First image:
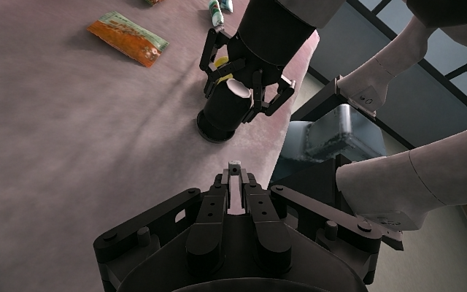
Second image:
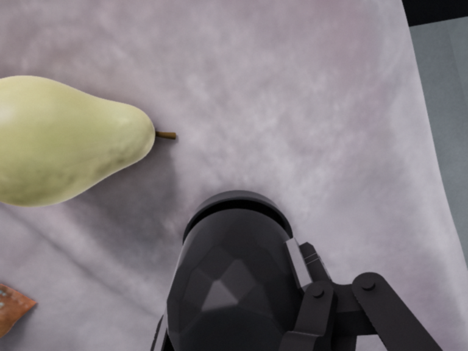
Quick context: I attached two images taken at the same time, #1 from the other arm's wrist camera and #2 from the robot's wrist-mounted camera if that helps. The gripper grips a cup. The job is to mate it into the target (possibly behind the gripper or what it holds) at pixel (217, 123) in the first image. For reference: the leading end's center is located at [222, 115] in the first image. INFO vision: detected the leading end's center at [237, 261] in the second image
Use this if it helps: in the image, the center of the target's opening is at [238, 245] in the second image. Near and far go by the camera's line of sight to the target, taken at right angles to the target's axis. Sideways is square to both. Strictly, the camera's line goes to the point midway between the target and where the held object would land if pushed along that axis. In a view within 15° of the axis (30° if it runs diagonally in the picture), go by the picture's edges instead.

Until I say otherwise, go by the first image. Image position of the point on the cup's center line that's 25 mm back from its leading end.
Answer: [227, 106]
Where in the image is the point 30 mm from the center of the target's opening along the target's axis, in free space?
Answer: [222, 114]
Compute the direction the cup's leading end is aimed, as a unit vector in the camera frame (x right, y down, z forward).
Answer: [-0.46, 0.54, 0.71]
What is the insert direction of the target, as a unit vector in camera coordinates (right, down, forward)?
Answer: [-0.40, 0.43, 0.81]
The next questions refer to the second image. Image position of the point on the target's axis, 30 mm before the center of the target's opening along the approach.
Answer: [241, 275]
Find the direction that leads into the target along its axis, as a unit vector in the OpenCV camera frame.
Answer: [-0.04, -0.40, 0.92]
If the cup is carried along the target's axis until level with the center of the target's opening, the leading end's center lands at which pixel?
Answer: [236, 240]
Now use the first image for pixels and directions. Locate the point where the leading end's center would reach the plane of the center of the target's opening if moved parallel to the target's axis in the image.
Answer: [218, 122]
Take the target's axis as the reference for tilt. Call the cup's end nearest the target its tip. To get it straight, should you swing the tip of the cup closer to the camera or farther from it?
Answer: farther
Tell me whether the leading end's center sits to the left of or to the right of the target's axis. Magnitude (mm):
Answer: Right, 1 mm
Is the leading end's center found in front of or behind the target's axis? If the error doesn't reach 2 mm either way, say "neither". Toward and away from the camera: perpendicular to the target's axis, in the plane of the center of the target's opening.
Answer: Behind
